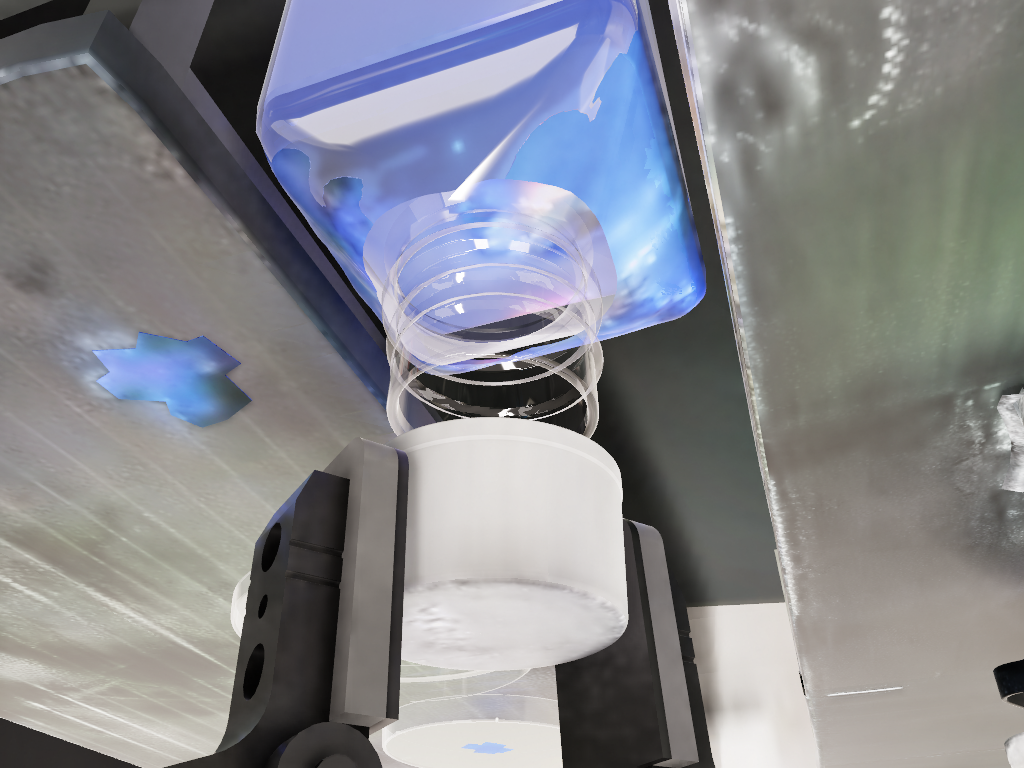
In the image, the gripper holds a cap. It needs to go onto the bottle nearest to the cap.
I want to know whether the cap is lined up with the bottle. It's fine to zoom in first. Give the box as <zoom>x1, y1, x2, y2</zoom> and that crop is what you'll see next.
<zoom>300, 340, 700, 740</zoom>
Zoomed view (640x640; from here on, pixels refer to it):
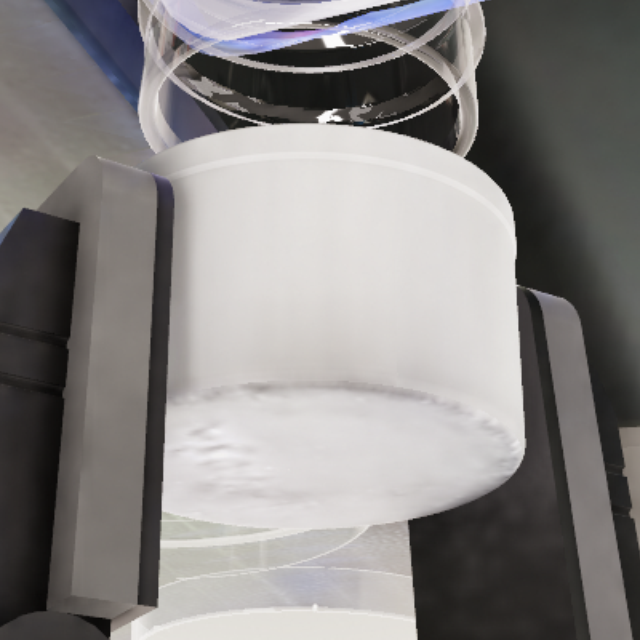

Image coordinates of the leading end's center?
(305, 233)

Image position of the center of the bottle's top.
(307, 130)

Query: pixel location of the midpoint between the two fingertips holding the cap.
(300, 321)

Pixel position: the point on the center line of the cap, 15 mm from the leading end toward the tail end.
(305, 377)

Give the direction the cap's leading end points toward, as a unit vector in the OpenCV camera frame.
[-0.01, -0.82, 0.57]

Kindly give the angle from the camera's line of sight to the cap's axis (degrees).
61.7°

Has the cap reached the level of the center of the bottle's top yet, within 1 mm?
no

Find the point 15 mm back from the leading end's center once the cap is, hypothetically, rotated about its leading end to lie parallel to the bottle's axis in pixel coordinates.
(305, 375)

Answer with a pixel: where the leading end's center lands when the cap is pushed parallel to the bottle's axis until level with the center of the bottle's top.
(306, 162)

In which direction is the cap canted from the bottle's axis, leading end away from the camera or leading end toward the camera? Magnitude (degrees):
toward, 1.8°

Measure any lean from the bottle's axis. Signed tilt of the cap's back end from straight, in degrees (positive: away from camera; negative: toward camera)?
+1.8°

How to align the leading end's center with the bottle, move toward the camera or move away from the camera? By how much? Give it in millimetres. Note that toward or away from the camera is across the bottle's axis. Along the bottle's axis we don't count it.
toward, 6 mm
